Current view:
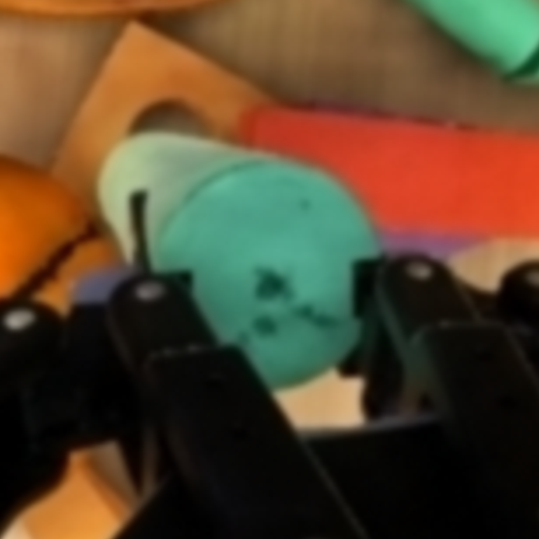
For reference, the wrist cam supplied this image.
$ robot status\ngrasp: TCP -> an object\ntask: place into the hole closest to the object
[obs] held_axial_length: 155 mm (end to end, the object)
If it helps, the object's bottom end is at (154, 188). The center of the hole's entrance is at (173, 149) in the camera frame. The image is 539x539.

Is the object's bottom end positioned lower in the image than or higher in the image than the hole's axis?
lower
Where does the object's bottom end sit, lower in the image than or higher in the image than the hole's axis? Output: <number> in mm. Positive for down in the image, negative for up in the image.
12.8
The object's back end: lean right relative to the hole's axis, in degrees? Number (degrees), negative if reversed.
3
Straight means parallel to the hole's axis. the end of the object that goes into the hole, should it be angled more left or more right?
right
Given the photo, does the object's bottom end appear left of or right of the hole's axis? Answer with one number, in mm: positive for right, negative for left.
-10.3
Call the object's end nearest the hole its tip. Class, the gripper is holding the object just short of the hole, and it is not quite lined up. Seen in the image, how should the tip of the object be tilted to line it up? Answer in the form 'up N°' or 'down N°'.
down 3°
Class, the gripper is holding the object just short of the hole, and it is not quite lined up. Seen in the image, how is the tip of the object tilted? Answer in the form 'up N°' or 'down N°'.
up 3°
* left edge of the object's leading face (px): (98, 188)
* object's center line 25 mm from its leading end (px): (164, 195)
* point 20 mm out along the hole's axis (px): (178, 149)
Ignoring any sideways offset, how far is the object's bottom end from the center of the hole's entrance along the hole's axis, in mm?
Hard to tell from nearly end-on: probably 32 to 66 mm. A look from the side would settle it.
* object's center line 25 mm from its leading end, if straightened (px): (160, 191)
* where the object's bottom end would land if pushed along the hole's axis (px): (146, 182)
